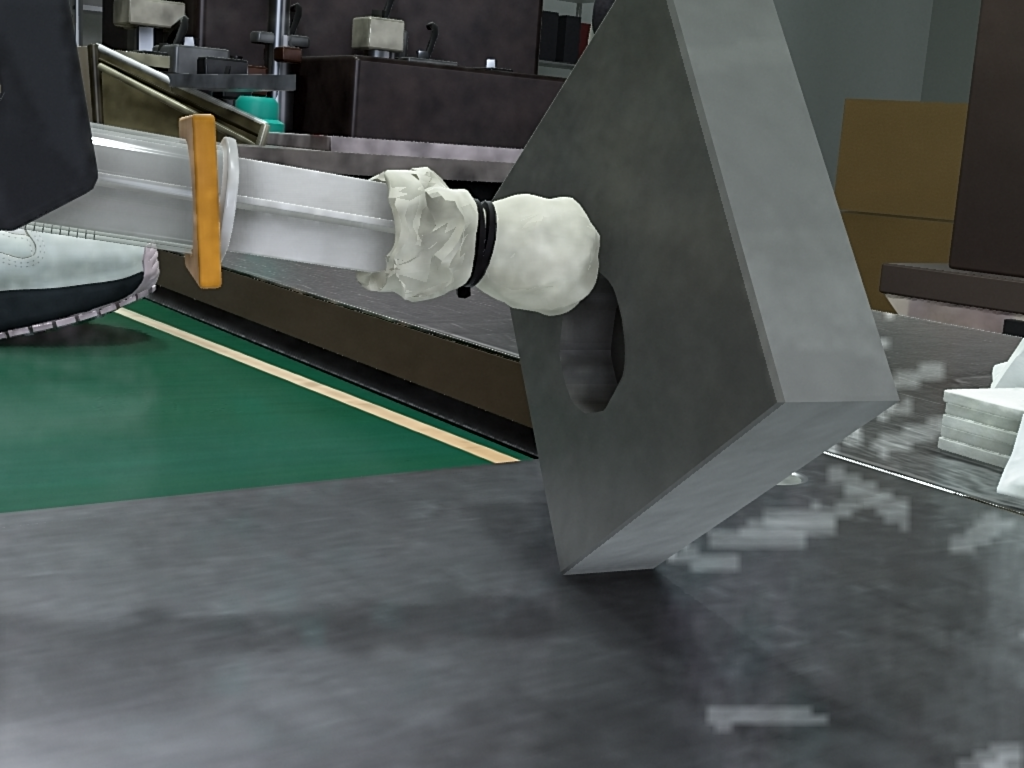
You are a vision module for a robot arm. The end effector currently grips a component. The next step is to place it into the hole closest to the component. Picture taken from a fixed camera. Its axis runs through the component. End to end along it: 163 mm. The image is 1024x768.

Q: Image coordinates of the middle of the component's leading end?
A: (591, 263)
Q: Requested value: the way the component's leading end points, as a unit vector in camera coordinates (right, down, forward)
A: [0.93, 0.11, 0.34]
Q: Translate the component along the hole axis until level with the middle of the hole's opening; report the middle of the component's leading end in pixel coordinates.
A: (620, 264)
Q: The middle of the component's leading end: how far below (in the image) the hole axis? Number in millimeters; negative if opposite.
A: -13
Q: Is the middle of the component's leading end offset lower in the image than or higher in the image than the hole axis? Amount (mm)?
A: Higher, 13 mm
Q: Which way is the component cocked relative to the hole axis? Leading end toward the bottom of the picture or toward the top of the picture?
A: Down
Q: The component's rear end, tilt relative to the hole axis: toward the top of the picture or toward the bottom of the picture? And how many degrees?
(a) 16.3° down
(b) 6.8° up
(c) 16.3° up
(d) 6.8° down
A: b
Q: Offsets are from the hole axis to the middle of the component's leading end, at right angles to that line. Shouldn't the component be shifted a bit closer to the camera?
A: No
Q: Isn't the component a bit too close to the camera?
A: Yes
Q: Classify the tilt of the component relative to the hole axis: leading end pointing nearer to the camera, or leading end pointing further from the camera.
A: Nearer
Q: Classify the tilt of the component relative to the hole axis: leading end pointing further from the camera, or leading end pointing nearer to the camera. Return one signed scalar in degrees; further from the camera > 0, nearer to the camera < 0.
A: -3.0
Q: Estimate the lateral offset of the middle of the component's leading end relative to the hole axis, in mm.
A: 17 mm
